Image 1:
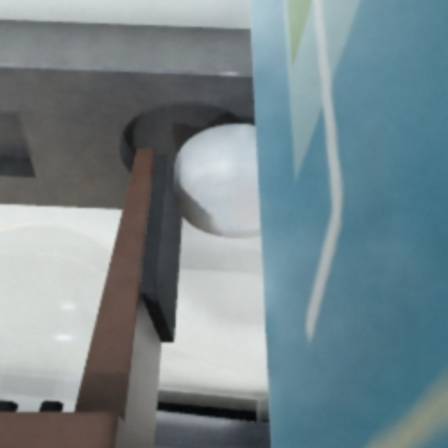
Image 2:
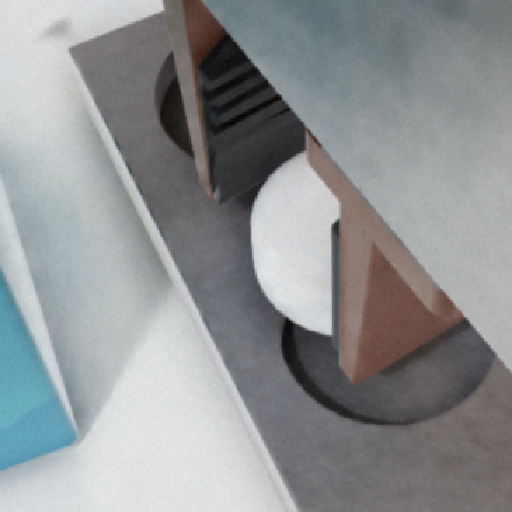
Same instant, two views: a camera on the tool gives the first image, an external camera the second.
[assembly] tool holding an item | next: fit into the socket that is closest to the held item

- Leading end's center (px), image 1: x=237, y=166
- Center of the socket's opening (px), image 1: x=189, y=153
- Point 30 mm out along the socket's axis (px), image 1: x=183, y=251
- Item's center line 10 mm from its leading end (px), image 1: x=237, y=198
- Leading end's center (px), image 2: x=348, y=255
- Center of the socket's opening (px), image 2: x=388, y=324
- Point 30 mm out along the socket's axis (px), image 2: x=390, y=228
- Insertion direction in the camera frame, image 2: [0.06, 0.48, 0.87]
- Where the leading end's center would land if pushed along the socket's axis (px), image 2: x=348, y=270
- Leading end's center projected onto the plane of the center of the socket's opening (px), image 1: x=237, y=152

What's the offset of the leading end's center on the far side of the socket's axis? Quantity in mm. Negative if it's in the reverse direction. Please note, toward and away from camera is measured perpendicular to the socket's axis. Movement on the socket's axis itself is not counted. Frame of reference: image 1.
-0.9

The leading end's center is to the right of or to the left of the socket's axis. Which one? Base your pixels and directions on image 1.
Right

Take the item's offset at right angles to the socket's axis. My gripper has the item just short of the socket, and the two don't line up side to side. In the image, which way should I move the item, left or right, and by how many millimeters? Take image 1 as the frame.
Left, 12.5 mm

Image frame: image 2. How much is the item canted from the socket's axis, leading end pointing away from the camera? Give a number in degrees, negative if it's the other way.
0
